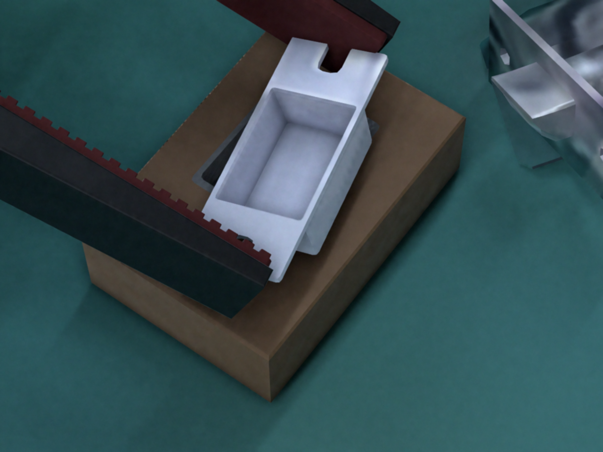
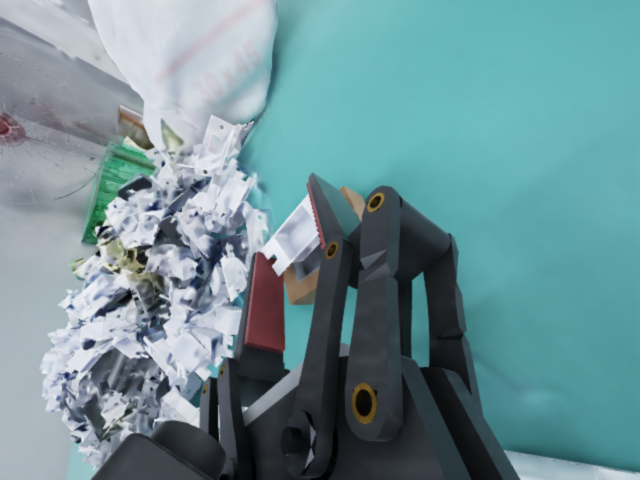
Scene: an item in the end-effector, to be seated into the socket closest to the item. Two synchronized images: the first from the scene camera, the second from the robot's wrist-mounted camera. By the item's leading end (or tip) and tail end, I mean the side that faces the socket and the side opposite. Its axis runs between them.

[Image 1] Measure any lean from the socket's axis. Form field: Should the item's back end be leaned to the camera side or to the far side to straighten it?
The back end should be leaned 3.4° to the camera side.

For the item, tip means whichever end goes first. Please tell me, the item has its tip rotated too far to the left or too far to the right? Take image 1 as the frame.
Too far to the right.

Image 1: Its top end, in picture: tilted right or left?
left

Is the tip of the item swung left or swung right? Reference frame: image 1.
It's swung right.

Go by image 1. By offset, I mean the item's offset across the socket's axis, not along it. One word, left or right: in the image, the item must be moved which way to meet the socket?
left

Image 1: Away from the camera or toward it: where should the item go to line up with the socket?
Away from it

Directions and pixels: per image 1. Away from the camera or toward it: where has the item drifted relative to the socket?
Toward it

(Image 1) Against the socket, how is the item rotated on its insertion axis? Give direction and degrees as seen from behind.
Anticlockwise 12.0°
